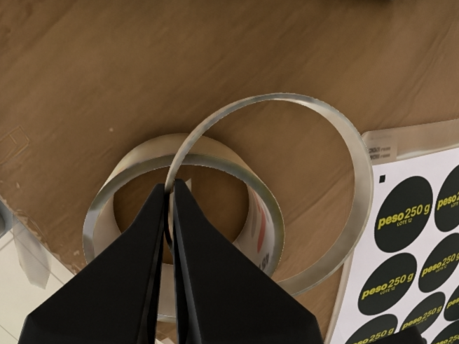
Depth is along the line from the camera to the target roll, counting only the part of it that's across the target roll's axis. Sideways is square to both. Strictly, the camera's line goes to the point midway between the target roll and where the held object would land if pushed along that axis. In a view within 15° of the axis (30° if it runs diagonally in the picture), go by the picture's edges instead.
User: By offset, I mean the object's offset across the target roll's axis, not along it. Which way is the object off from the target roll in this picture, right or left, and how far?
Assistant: Right, 40.5 mm
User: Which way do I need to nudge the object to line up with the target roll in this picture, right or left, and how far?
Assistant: Left, 40.5 mm
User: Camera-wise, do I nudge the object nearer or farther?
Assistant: farther
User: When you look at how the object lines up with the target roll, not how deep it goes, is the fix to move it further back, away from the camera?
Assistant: Yes
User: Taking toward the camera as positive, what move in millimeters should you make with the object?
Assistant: -11.8 mm
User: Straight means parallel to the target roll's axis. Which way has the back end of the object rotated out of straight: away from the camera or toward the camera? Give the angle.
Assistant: Toward the camera, 4°
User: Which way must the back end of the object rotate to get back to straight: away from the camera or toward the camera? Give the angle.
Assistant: Away from the camera, 4°
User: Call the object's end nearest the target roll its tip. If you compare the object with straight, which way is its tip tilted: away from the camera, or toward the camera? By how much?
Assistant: Away from the camera, 4 degrees
